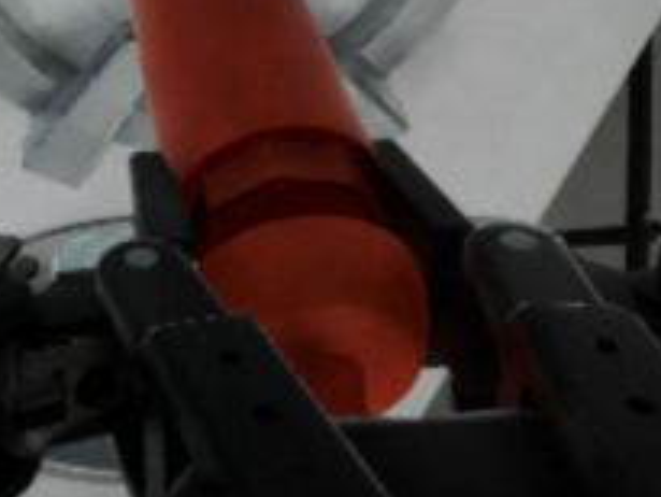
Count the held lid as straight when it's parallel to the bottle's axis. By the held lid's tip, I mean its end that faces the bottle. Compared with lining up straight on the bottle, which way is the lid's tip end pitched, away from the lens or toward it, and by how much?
Away from the lens, 5°

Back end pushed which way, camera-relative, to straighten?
Away from the camera.

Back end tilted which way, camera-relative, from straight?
Toward the camera.
